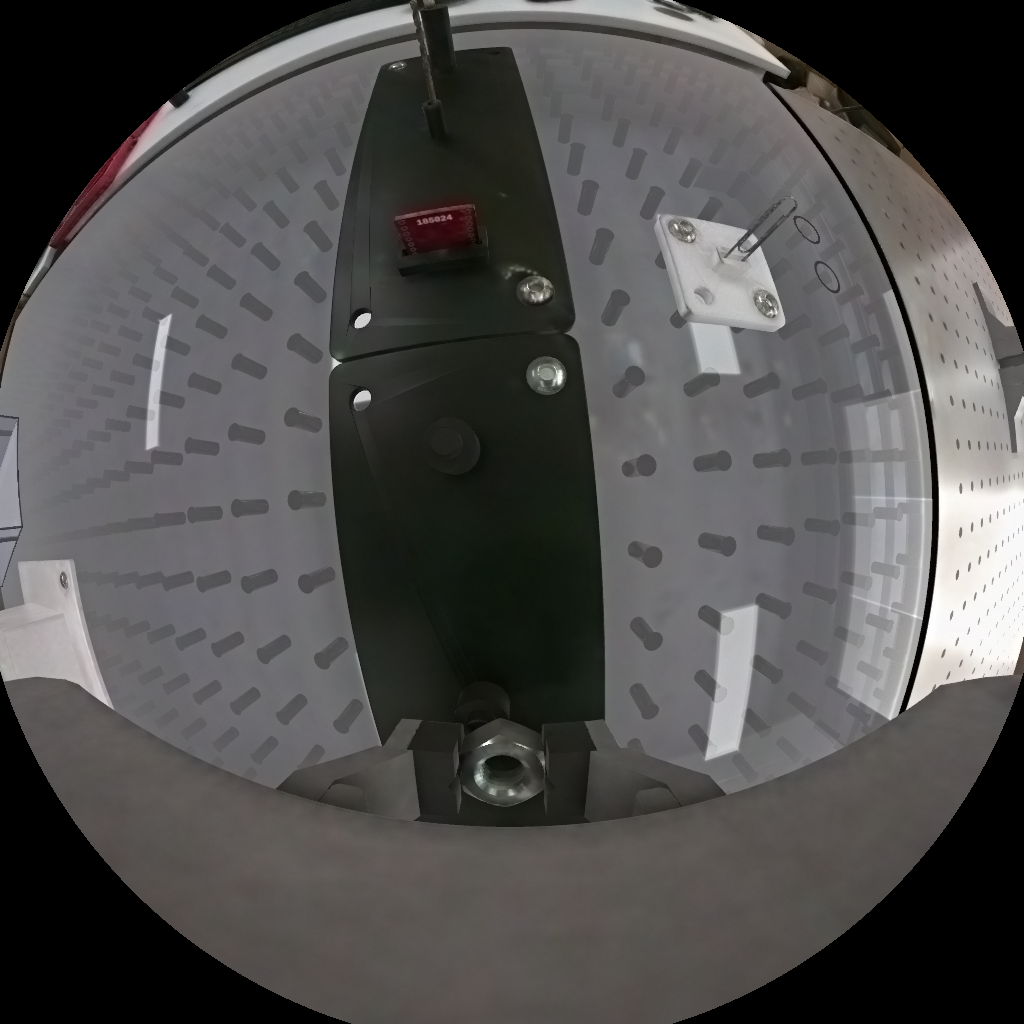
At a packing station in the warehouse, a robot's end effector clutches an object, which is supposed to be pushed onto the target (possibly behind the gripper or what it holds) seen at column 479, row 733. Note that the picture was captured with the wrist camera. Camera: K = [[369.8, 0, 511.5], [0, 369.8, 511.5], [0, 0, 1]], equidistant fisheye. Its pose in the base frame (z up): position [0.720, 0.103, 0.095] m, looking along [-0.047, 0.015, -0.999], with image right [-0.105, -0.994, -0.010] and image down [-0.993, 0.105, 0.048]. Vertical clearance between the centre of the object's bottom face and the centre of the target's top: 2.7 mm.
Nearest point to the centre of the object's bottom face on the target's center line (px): [478, 739]
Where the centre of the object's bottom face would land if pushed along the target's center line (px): [503, 746]
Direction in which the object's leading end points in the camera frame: [0.00, 0.09, 1.00]
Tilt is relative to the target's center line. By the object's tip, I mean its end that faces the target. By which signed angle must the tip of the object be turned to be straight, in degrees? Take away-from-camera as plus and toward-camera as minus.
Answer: -8°
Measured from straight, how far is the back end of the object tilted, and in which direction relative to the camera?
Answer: 8°, toward the camera
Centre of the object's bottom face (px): [503, 752]
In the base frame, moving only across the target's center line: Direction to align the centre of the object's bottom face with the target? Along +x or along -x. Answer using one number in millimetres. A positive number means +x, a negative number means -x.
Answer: 5
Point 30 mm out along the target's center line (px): [466, 823]
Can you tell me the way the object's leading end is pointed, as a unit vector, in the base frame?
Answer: [-0.14, 0.03, -0.99]
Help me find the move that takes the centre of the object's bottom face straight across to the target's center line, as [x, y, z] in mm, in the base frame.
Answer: [4.8, 5.4, 0.0]
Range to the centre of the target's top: 9.7 cm
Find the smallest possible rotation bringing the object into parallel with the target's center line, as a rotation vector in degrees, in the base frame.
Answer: [-2, -8, 0]
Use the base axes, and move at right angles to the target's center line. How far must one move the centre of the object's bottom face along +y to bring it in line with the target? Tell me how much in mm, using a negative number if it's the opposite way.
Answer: 5
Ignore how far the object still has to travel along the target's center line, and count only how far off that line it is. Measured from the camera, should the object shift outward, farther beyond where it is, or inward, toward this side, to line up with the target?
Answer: Inward
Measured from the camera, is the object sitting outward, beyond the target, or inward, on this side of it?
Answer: Outward
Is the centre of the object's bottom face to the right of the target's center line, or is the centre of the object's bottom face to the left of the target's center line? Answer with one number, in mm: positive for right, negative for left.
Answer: 6
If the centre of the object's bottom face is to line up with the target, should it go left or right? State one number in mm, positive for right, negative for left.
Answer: -6
